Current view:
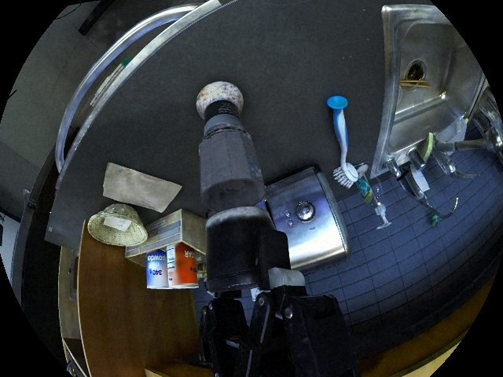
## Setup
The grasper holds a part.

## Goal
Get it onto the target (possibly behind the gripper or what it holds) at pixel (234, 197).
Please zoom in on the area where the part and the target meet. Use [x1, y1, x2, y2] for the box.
[160, 140, 320, 300]
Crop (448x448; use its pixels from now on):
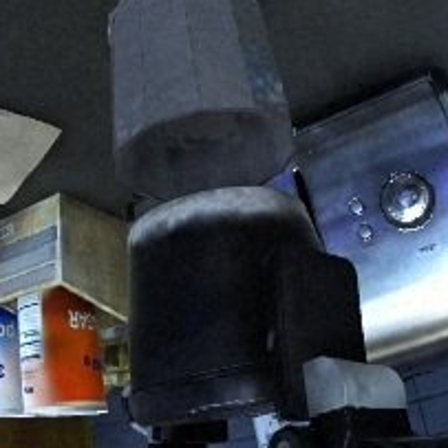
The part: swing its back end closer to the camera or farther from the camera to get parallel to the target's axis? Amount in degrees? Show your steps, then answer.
If it were straight, the part would be seen about 68° from end-on
It's seen about 68° from end-on
Its back end leans 68 - 68 = 0°
Answer: 0°
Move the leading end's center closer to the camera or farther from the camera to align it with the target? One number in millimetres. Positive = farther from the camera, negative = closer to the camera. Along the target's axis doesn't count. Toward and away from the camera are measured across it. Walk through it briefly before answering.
Leading end at (217, 227), target at (207, 162)
Gap along the axis ≈ 12.0 mm
Pushed straight on, it lands at (211, 190)
Its miss has a component of 28.3 px farther from the camera
Scale that way ≈ 1.69 px/mm
Offset = 28.3 / 1.69 = 16.7 mm
Answer: -16.7
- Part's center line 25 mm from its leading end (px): (233, 312)
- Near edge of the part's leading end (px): (211, 187)
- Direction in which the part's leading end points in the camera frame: [-0.20, -0.83, 0.53]
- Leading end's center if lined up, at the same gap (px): (213, 202)
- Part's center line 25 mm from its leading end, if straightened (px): (232, 312)
